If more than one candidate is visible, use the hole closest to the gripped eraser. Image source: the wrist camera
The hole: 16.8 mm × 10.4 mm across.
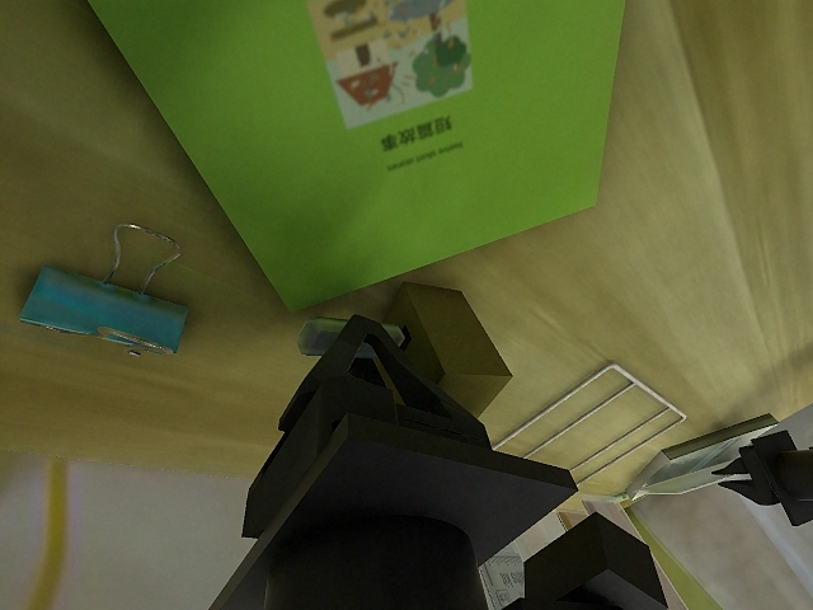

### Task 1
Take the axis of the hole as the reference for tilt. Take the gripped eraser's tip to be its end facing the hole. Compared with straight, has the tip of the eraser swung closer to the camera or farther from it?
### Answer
farther

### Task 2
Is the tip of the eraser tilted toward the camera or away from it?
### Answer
away
